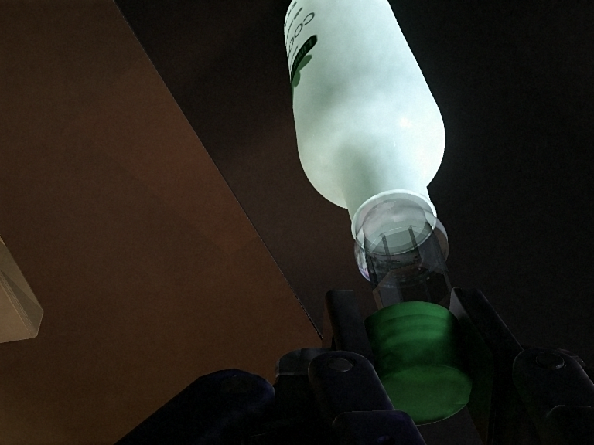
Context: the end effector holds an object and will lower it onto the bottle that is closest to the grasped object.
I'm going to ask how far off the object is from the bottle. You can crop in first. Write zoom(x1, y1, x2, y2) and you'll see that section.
zoom(260, 185, 520, 445)
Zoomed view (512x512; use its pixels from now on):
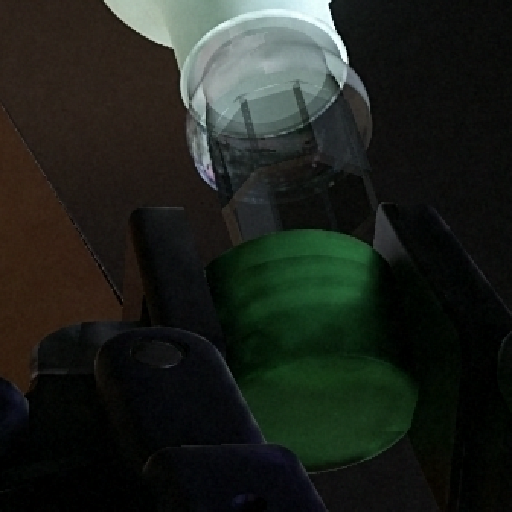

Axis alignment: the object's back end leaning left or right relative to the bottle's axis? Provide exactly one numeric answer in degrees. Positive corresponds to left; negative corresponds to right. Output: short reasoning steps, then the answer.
Leading end at (288, 293)
10 mm back along its center line: (302, 363)
If it were straight, that would be at (305, 359)
The difference has a component of 4.0 px left
At about 8.76 px/mm, that's 4.0 / 8.76 = 0.5 mm
Its back end leans asin(0.5 / 10) = 3° that way, so its leading end points right
Answer: 3

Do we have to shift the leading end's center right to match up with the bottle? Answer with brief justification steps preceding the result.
Leading end at (288, 293), bottle at (302, 211)
Gap along the axis ≈ 14.9 mm
Pushed straight on, it lands at (266, 205)
Its miss has a component of 33.0 px left
Scale that way ≈ 7.81 px/mm
Offset = 33.0 / 7.81 = 4.2 mm
Answer: yes

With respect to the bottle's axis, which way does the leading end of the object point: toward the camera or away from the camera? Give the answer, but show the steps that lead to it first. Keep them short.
If it were straight, the object would be seen about 51° from end-on
It's seen about 54° from end-on
Its back end leans 54 - 51 = 3° away from the camera, so its leading end points toward the camera
Answer: toward

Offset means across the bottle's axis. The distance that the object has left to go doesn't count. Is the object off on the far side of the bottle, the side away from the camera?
No

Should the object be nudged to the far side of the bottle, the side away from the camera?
Yes

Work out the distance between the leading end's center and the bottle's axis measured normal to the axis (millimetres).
5.0 mm
